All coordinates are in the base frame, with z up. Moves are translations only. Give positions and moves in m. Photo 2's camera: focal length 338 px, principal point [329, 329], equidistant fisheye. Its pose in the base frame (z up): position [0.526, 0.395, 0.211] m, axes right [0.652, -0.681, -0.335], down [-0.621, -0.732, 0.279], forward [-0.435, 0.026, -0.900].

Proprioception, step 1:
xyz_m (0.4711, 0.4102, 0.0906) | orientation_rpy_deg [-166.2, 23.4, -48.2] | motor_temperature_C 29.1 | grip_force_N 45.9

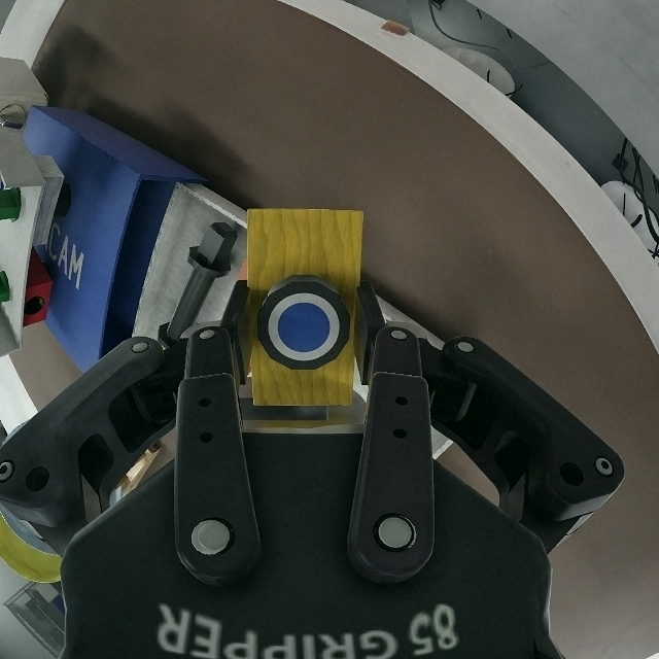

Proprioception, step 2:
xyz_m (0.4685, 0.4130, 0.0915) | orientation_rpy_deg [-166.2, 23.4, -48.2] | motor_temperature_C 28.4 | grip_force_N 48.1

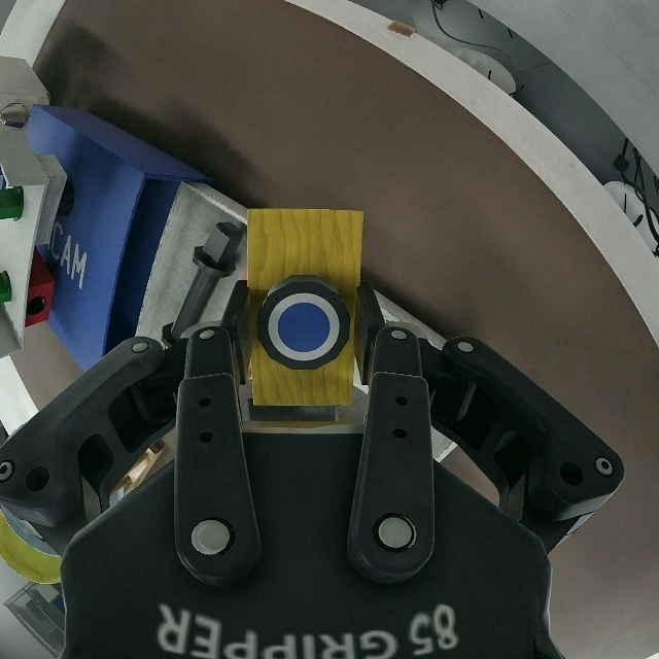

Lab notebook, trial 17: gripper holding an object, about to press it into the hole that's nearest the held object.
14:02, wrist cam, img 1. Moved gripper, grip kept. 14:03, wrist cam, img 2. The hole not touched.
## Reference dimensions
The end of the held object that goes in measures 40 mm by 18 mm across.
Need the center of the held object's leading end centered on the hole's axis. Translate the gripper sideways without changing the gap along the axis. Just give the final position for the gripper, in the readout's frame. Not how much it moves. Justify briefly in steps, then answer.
Now at (0.4685, 0.4130, 0.0915)
Move by (-0.0030, 0.0032, 0.0040)
x: 0.4685 - 0.0030 = 0.4655
y: 0.4130 + 0.0032 = 0.4162
z: 0.0915 + 0.0040 = 0.0955
Answer: (0.4655, 0.4162, 0.0955)
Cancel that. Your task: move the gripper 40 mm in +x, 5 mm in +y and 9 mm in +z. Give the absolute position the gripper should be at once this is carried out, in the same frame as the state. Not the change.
(0.5085, 0.4180, 0.1005)
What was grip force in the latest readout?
48.1 N
